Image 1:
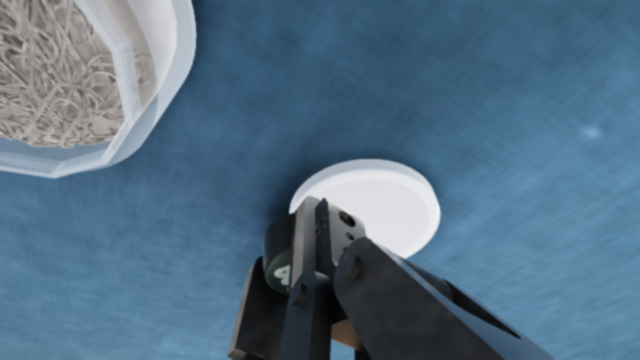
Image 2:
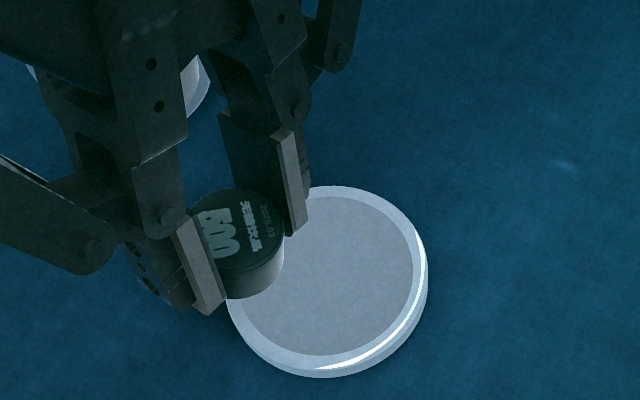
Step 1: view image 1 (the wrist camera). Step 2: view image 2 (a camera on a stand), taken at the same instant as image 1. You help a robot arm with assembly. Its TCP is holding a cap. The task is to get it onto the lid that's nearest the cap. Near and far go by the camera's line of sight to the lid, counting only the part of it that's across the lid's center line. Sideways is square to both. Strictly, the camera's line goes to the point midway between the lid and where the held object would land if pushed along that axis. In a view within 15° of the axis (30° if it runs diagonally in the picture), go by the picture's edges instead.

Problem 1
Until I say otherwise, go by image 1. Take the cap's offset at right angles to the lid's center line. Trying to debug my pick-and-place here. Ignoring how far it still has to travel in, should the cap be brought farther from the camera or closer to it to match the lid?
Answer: Farther
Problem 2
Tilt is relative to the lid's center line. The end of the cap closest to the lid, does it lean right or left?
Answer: It leans left.
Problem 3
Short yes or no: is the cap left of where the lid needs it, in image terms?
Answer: Yes
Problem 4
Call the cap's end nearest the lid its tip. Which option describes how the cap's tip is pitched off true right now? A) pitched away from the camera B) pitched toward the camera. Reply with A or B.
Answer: A
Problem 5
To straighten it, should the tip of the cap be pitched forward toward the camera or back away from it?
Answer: The tip should be pitched forward toward the camera.
